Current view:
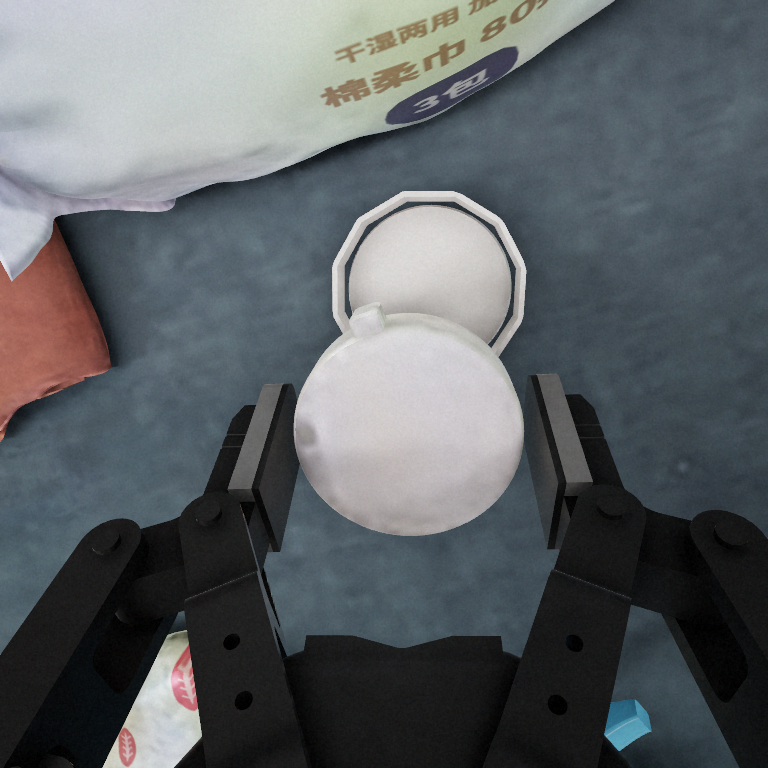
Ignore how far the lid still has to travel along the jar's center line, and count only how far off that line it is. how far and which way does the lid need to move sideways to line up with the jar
3.5 mm right

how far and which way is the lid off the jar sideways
3.5 mm left

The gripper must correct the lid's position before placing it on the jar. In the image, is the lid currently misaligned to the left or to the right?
To the left

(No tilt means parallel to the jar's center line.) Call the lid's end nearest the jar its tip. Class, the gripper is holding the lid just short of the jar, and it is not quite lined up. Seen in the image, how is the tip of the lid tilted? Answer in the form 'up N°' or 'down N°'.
up 8°

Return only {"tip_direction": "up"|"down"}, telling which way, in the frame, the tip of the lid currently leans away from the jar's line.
{"tip_direction": "up"}

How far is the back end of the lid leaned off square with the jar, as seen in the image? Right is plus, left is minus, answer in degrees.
2°

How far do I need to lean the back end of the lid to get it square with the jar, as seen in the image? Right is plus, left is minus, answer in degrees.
-2°

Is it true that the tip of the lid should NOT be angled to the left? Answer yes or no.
yes

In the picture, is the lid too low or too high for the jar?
It's too low in the picture.

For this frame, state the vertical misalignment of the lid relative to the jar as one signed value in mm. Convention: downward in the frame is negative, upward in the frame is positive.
-30.1 mm
